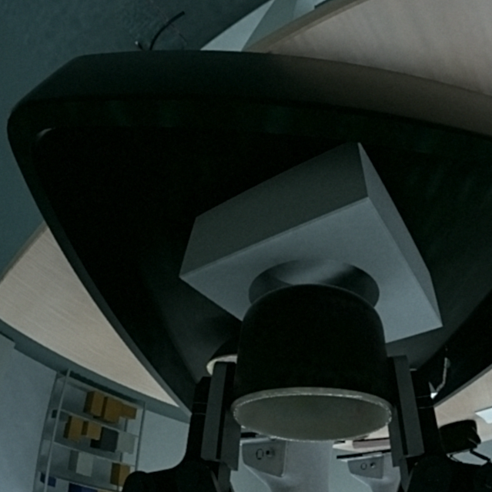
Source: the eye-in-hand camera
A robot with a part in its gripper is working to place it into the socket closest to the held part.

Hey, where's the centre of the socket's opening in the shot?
x=314, y=299
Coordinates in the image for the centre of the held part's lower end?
x=312, y=320
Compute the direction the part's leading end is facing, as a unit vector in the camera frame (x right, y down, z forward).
[-0.01, -0.67, 0.74]
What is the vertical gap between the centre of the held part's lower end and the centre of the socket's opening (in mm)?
12.2
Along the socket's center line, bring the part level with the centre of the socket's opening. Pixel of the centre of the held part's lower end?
x=312, y=296
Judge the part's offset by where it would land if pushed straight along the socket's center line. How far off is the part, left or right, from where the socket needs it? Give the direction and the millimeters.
0.8 mm left
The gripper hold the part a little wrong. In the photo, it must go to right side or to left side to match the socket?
Right side
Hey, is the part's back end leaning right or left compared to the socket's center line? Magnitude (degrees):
1° left
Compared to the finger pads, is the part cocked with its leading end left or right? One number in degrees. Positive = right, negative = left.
1
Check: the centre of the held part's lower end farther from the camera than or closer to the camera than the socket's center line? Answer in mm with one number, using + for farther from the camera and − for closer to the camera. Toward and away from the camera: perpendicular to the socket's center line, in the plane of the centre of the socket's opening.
-2.9
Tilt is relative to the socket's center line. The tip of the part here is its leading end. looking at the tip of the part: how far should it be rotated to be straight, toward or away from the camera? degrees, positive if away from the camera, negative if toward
-6°
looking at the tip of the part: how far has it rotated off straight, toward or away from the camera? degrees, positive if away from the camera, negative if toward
+6°
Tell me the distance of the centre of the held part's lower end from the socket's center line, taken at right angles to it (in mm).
3.0
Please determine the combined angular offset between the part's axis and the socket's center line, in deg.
6
